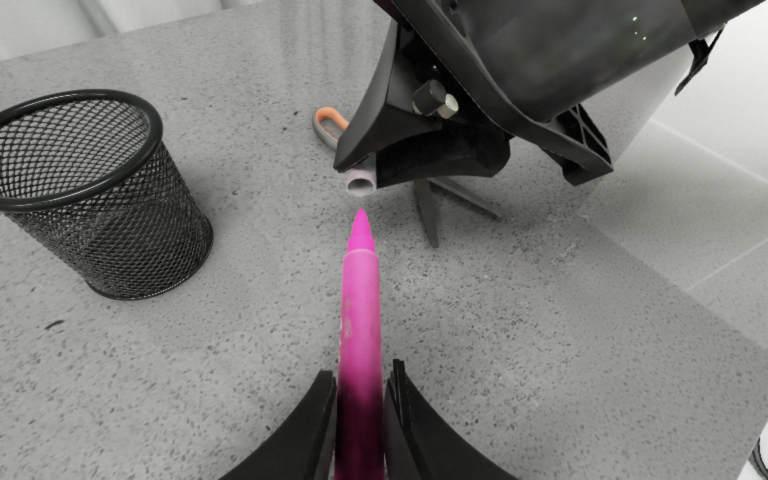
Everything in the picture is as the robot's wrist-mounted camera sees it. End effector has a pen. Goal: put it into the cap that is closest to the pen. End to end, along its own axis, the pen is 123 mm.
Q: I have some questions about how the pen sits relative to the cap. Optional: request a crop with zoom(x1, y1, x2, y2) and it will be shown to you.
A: zoom(260, 120, 410, 270)
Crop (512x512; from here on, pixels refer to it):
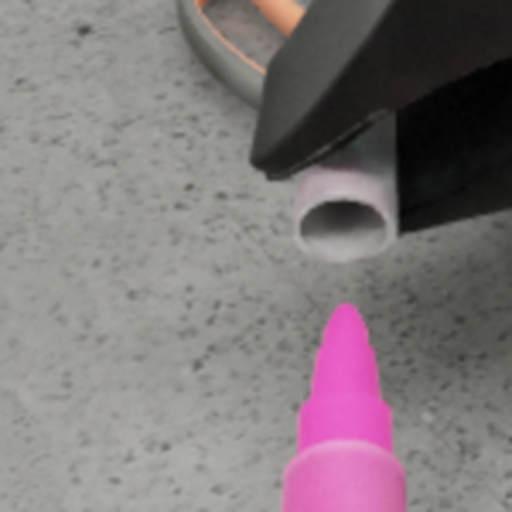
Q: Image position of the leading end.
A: [346, 305]
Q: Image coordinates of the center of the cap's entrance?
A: [343, 229]
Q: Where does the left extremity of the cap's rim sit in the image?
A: [299, 228]
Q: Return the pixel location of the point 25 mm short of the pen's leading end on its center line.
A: [345, 471]
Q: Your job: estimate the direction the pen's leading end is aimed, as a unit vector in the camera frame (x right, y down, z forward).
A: [-0.03, -0.84, 0.54]
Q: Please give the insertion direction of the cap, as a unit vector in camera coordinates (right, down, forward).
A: [-0.03, -0.84, 0.55]
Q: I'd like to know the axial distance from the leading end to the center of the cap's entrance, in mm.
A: 17.9 mm
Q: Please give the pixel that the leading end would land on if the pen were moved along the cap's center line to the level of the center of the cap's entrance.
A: [346, 204]
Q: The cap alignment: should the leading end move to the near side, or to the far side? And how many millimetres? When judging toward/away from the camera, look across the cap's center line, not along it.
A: far side, 5.2 mm
